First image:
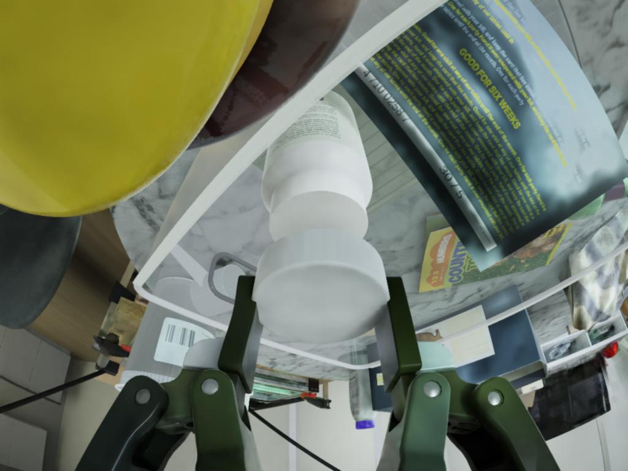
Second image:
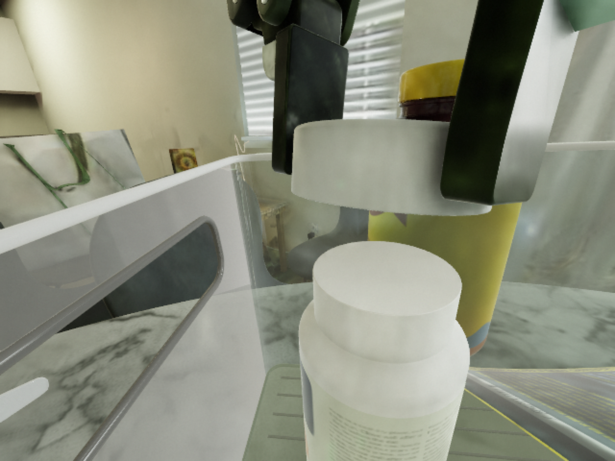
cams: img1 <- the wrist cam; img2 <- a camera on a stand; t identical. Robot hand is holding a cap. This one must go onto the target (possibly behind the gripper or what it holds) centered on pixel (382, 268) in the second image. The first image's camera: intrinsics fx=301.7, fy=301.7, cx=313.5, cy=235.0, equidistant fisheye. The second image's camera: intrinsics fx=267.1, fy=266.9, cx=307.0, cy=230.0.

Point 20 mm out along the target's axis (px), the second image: [386, 203]
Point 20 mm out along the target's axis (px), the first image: [319, 269]
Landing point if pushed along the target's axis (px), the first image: [318, 232]
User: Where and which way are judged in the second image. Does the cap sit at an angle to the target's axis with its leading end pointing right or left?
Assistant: Left
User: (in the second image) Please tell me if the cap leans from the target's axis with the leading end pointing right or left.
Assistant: Left
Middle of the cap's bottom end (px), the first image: [320, 277]
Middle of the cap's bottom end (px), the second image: [382, 197]
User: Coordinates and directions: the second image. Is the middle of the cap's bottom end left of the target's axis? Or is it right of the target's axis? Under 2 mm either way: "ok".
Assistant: ok
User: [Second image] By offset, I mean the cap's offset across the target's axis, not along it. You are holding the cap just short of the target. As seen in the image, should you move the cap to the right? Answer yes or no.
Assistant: Yes
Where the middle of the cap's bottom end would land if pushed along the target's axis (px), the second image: [377, 271]
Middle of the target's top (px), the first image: [318, 228]
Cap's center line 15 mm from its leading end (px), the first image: [320, 310]
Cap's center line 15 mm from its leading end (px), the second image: [390, 135]
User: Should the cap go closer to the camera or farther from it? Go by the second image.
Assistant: Farther
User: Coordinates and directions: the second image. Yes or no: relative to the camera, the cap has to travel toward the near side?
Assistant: No
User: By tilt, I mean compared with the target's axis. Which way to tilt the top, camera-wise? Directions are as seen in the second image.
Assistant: Toward the camera.
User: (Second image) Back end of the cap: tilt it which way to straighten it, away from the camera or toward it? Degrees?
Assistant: Toward the camera, 8°
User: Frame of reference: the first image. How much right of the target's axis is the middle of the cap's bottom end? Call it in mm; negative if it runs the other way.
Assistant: +0.1
